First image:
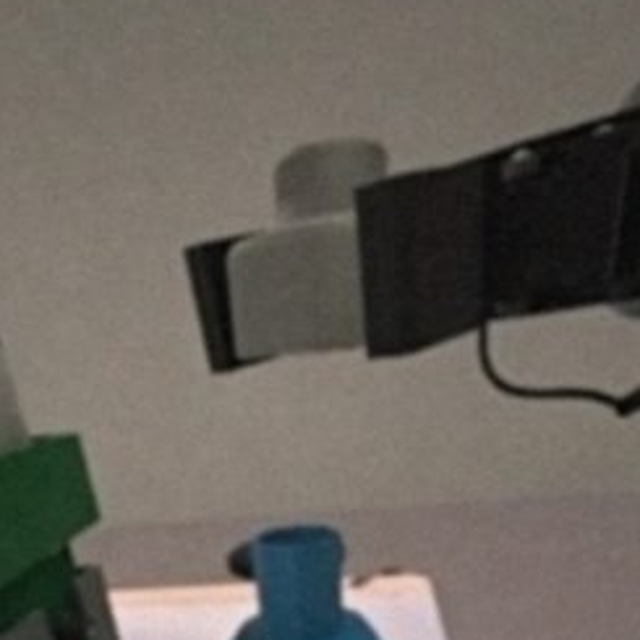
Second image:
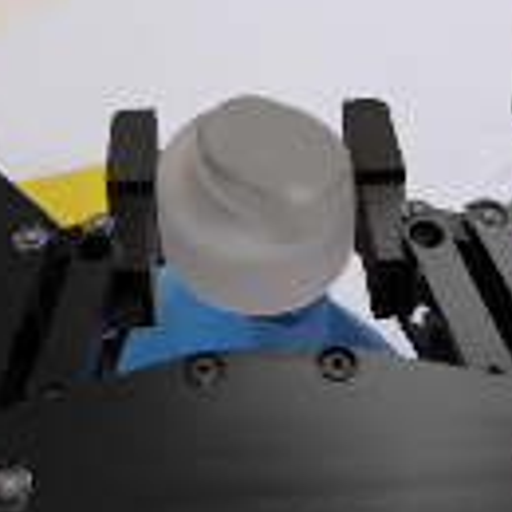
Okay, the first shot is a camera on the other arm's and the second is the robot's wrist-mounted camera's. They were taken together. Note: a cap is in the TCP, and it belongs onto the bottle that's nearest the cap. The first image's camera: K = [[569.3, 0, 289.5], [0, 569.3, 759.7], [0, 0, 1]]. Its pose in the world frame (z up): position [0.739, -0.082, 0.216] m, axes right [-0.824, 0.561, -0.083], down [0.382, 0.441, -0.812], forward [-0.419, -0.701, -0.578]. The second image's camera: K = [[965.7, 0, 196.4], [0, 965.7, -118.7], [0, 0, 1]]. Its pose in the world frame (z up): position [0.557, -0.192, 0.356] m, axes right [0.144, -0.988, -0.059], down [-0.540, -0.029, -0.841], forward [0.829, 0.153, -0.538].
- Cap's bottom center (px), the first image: (334, 350)
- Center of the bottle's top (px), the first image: (295, 535)
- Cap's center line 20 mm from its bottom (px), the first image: (330, 189)
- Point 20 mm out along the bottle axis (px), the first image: (286, 420)
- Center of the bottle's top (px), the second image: (283, 289)
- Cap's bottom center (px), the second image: (256, 226)
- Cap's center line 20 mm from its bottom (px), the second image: (253, 147)
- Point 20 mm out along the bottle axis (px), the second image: (281, 223)
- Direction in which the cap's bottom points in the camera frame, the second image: [0.06, 0.84, 0.55]
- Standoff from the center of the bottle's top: 29.6 mm
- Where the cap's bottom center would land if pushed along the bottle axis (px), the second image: (260, 328)
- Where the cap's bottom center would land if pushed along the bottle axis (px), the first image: (339, 529)
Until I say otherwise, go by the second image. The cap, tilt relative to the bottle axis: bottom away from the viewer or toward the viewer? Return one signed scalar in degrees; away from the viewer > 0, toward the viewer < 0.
1
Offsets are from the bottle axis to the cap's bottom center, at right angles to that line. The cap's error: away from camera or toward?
Toward the camera.
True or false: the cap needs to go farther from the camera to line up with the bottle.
True
